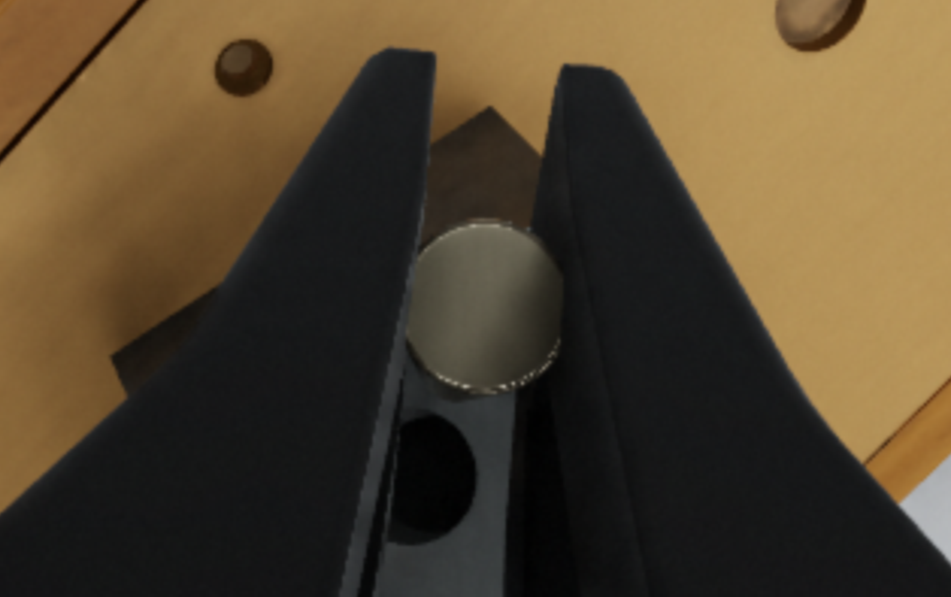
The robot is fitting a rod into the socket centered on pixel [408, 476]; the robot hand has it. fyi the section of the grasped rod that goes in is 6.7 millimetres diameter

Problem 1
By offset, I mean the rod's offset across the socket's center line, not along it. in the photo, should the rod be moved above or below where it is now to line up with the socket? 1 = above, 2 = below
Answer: 2

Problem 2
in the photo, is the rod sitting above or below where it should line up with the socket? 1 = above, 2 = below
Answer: 1

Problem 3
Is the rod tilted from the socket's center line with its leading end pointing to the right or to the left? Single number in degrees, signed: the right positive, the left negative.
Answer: -5

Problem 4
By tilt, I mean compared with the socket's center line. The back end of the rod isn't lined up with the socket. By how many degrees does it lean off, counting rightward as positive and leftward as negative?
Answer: +5°

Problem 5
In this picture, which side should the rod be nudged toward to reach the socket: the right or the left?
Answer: It should be nudged toward the left.

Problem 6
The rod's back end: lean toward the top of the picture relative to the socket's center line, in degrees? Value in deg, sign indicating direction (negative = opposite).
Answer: +1

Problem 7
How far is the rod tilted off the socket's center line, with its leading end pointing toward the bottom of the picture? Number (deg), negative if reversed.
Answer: +1

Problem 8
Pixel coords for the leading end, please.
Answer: (456, 363)

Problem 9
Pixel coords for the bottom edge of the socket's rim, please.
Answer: (408, 545)

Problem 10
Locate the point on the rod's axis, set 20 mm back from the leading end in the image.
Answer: (467, 340)

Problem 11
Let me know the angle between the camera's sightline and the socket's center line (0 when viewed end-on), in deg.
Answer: 5

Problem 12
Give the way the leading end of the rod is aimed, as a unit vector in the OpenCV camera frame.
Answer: [0.02, 0.07, 1.00]

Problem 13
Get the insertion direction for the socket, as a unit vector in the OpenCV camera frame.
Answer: [0.10, 0.06, 0.99]

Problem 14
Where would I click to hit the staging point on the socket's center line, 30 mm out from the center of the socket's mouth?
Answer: (361, 480)

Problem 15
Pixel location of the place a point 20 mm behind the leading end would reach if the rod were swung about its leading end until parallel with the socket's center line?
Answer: (435, 344)

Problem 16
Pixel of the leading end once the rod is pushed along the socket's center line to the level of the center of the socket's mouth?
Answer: (459, 366)

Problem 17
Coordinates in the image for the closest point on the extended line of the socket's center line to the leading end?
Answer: (404, 476)
